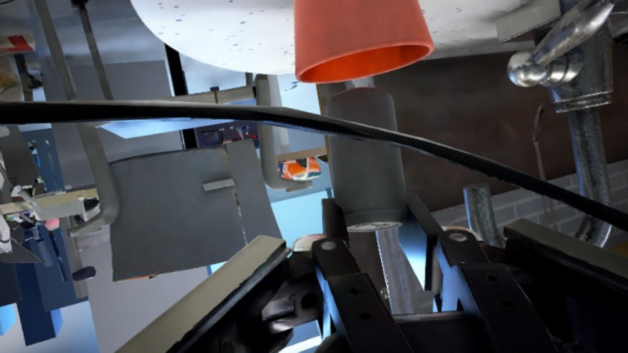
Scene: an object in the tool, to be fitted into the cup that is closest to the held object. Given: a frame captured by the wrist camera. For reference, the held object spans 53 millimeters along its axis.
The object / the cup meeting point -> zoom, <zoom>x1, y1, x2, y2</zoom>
<zoom>180, 0, 500, 320</zoom>
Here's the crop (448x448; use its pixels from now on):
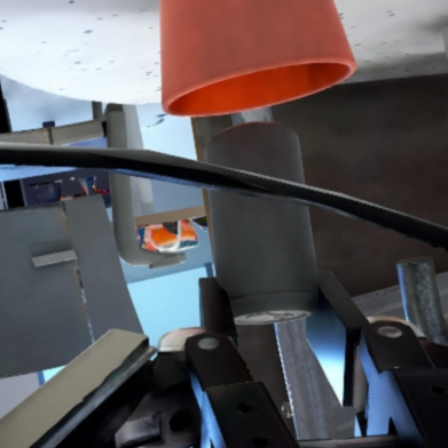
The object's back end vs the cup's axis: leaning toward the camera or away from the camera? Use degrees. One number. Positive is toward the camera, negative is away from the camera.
+20
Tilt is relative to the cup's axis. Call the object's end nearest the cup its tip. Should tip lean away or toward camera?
toward
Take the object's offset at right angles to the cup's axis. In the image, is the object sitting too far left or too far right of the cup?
Left
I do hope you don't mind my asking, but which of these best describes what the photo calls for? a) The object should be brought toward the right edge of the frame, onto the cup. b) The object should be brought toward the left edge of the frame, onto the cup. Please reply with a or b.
a
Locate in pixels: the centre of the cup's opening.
(257, 92)
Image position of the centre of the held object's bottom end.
(250, 140)
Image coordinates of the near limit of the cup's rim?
(255, 72)
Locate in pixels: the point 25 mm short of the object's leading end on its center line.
(259, 220)
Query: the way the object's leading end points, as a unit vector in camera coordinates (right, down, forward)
[-0.07, -0.96, 0.28]
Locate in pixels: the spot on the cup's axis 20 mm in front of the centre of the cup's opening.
(269, 159)
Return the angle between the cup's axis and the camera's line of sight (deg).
79
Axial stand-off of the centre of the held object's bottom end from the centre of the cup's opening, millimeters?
13.6 mm
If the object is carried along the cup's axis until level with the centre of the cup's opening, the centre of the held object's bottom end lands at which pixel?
(242, 95)
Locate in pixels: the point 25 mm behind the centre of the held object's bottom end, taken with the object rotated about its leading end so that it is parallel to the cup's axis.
(265, 223)
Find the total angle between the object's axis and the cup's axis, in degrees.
20
